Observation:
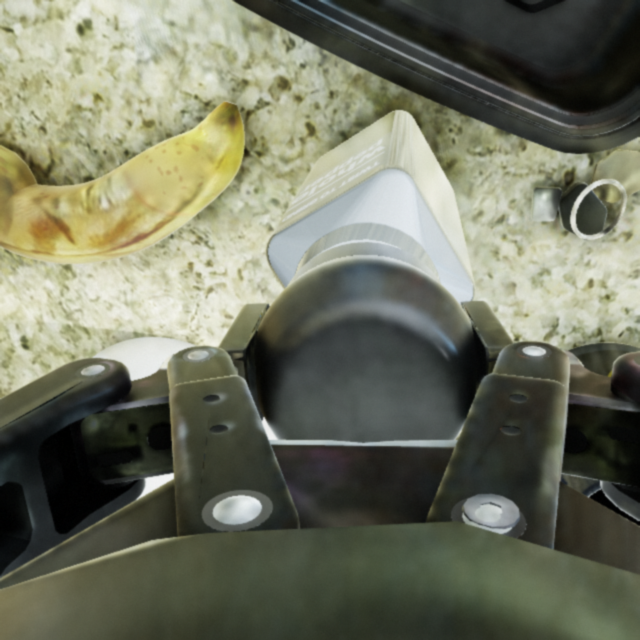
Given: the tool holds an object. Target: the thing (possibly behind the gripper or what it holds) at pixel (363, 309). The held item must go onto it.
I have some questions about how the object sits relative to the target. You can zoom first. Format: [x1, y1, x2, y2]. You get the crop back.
[240, 200, 560, 520]
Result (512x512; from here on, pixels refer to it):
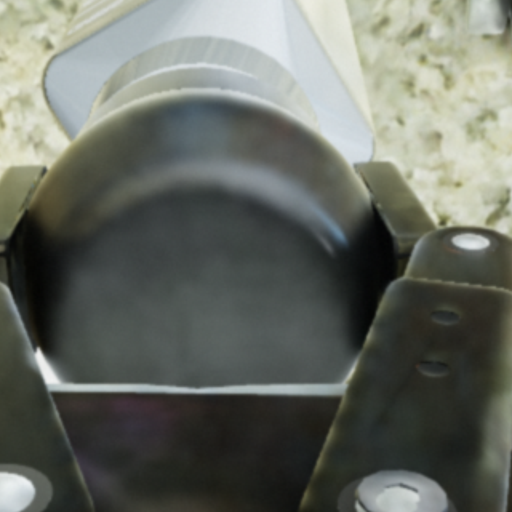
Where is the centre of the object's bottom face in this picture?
(198, 199)
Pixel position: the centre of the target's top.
(197, 175)
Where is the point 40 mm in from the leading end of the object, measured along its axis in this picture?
(200, 315)
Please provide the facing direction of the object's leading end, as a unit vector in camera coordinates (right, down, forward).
[0.06, -0.38, 0.92]
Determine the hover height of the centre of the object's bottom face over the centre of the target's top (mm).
5.7 mm
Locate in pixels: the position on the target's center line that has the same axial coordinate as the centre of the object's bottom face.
(195, 190)
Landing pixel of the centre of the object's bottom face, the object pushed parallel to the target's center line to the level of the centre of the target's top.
(200, 184)
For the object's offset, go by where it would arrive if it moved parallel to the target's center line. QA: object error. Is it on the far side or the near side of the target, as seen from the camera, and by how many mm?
Far side, 1.7 mm
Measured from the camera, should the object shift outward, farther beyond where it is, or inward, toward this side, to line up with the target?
Inward
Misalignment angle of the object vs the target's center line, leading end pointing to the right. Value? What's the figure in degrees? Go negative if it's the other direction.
-4
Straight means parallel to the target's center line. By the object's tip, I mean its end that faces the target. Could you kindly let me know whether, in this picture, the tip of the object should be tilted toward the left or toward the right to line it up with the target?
The tip should be tilted toward the right.
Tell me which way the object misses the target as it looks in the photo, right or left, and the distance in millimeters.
Right, 0.8 millimeters
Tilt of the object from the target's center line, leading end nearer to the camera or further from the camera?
further
